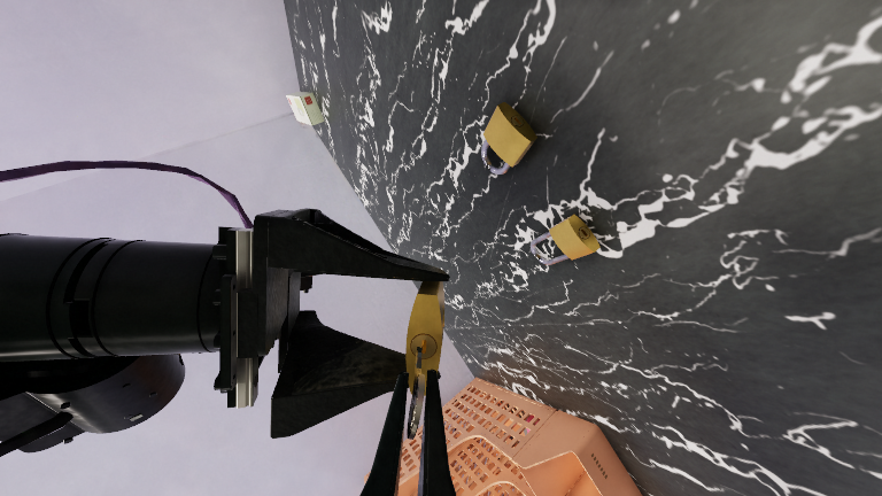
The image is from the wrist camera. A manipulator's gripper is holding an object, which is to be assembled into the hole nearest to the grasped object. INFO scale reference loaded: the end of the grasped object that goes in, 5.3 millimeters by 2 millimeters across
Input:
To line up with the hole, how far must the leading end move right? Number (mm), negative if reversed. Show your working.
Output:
Leading end at (419, 348), hole at (423, 346)
Gap along the axis ≈ 3.0 mm
Pushed straight in, it lands at (419, 345)
Its miss has a component of 3.9 px left
Scale that way ≈ 2.28 px/mm
Offset = 3.9 / 2.28 = 1.7 mm
Answer: 1.7
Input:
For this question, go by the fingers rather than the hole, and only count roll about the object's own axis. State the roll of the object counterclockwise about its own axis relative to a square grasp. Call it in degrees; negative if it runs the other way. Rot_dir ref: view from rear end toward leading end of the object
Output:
-6
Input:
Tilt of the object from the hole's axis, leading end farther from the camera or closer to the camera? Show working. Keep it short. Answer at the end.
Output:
Leading end at (419, 348)
30 mm back along its center line: (416, 399)
If it were straight, that would be at (408, 390)
The difference has a component of 7.1 px farther from the camera
At about 2.79 px/mm, that's 7.1 / 2.79 = 2.5 mm
Its rear end leans asin(2.5 / 30) = 5° that way, so its leading end points closer to the camera
Answer: Closer
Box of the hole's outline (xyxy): [420, 339, 426, 353]
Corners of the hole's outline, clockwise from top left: (421, 339), (426, 340), (425, 353), (420, 353)
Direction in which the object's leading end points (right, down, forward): [-0.04, -0.24, 0.97]
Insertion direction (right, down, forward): [0.05, -0.13, 0.99]
